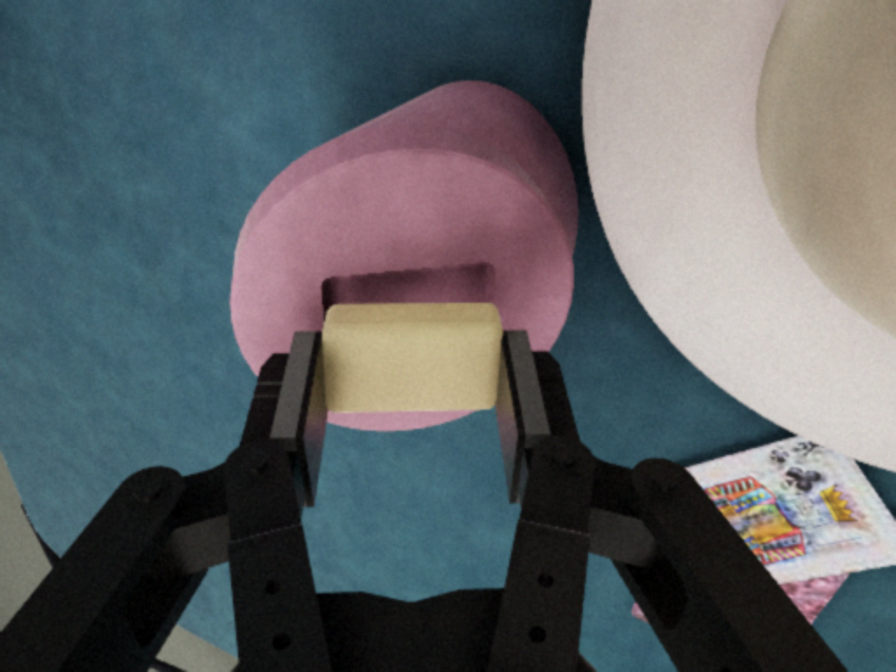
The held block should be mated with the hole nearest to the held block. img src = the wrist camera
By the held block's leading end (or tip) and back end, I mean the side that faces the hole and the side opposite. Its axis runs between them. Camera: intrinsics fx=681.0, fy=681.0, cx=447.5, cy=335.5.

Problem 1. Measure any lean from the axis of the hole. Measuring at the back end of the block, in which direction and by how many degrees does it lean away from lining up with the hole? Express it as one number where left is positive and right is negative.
+6°
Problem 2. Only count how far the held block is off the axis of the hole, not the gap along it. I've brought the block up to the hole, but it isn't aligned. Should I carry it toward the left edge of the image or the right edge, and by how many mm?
The right edge, 1.2 mm
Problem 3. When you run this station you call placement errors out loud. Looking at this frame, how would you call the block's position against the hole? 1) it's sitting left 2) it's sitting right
1
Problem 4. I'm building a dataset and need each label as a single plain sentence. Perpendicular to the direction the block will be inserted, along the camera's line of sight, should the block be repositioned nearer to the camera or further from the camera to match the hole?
It should be repositioned nearer to the camera.
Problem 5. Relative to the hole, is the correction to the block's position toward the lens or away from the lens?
Toward the lens
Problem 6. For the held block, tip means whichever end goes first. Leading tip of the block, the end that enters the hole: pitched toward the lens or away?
Away
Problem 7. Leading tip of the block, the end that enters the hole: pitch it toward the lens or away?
Toward the lens
